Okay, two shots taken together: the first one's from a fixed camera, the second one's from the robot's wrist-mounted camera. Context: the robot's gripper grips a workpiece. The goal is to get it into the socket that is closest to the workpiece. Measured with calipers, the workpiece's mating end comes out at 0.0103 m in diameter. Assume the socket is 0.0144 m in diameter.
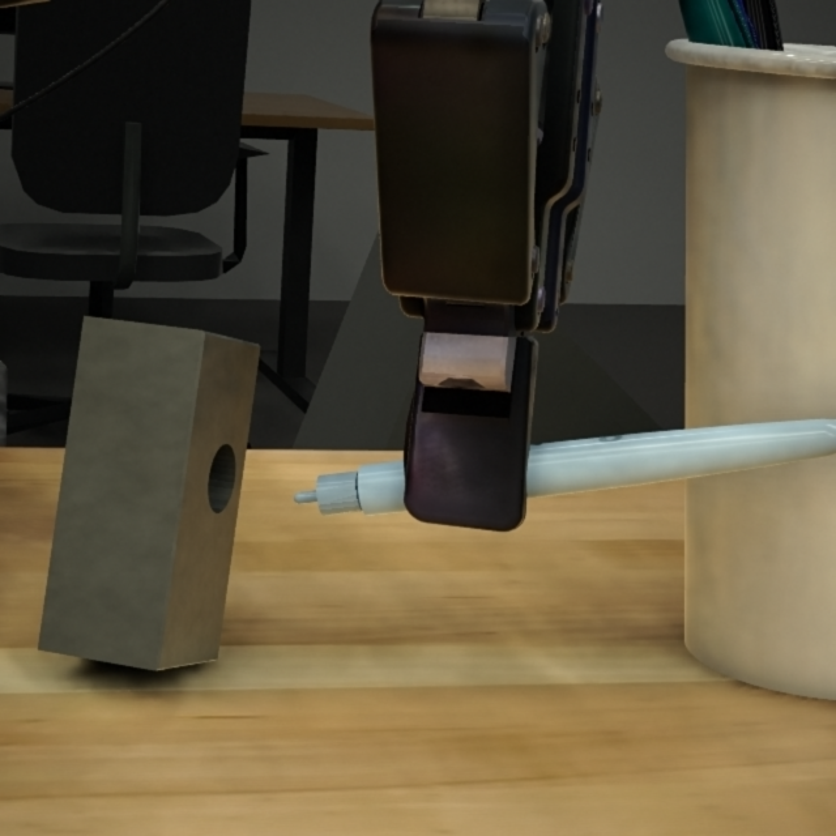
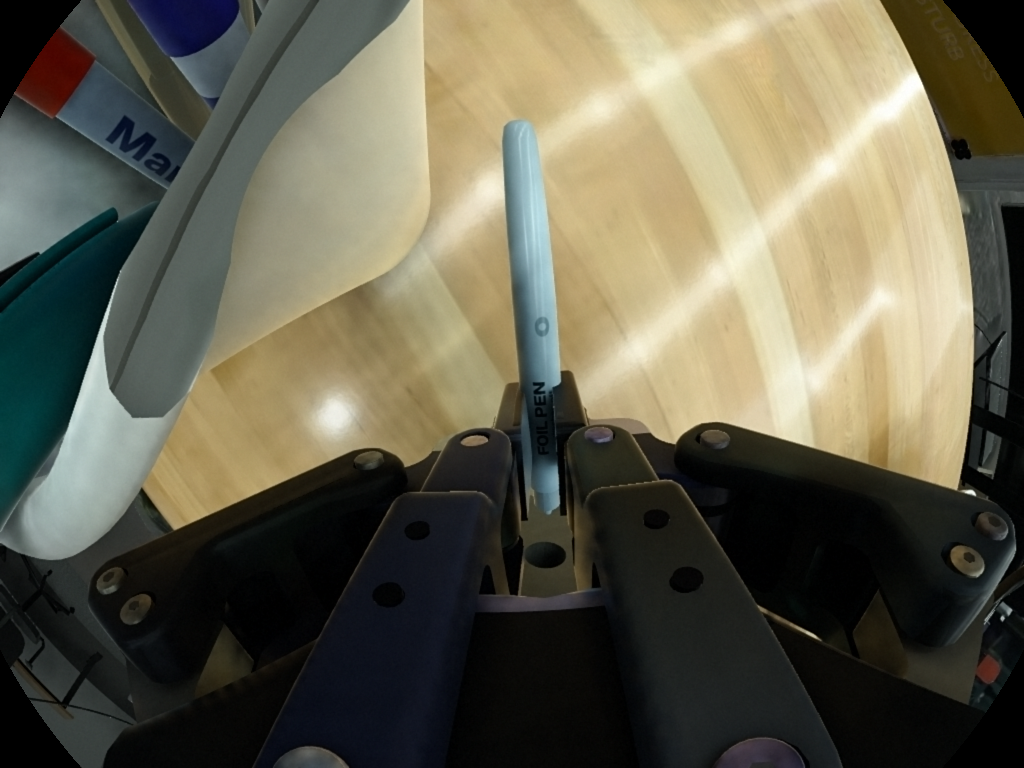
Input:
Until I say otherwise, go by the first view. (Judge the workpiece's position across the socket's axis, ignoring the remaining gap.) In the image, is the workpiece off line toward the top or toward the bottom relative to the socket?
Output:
Toward the bottom

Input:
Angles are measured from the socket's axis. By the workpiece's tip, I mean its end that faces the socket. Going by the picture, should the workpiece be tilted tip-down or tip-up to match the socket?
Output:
tip-up

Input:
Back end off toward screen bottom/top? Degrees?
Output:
Toward screen top, 14°

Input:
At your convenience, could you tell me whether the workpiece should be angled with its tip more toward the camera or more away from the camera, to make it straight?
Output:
Away
